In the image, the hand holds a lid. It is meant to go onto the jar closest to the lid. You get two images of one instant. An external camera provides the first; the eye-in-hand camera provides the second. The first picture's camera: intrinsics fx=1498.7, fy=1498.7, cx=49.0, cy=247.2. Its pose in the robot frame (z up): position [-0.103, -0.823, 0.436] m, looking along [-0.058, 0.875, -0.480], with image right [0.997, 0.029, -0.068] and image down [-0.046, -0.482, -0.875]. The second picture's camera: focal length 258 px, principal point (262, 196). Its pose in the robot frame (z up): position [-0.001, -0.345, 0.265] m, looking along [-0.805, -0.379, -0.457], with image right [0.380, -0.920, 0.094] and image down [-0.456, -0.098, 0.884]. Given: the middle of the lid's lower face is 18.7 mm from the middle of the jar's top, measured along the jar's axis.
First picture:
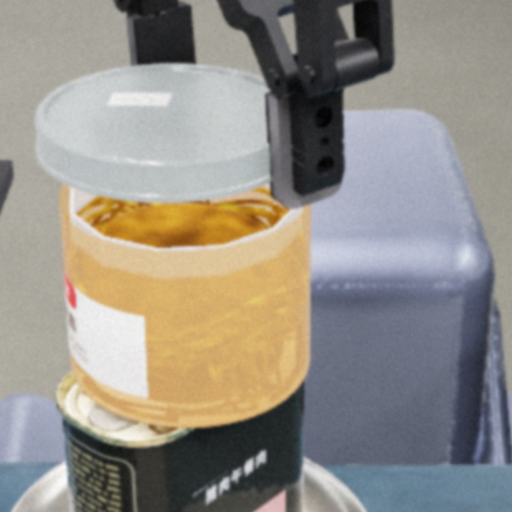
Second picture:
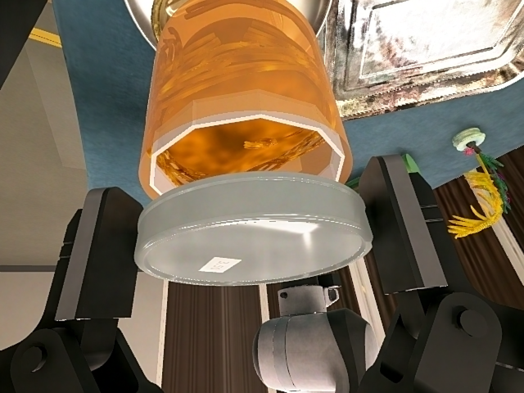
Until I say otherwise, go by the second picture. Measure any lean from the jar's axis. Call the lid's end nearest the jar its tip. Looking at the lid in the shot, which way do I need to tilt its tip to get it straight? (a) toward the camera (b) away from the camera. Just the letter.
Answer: a
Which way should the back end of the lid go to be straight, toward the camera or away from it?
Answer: Away from the camera, by 2°.
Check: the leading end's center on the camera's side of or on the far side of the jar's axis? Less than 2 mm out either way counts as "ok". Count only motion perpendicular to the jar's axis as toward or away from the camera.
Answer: Far side
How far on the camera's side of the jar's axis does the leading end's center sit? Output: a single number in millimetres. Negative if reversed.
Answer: -5.7
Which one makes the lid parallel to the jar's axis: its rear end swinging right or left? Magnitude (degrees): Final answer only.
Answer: 1° right
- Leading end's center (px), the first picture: (167, 146)
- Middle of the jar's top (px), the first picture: (183, 193)
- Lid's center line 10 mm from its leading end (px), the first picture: (167, 117)
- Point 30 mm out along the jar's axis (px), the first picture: (181, 109)
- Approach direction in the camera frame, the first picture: [0.07, 0.87, 0.48]
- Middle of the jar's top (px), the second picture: (249, 184)
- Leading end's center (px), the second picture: (254, 231)
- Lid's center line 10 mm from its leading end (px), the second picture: (256, 256)
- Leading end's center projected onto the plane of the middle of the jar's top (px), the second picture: (251, 190)
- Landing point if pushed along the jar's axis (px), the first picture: (169, 198)
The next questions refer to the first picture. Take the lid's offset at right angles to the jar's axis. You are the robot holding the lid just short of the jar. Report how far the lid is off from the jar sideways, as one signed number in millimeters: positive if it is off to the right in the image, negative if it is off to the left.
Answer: -4.9 mm
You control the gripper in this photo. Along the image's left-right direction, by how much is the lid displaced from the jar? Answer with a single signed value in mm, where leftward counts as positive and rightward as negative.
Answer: +4.9 mm
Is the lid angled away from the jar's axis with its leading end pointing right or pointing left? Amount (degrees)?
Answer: 1° left
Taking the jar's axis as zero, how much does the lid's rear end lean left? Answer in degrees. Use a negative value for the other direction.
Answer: -1
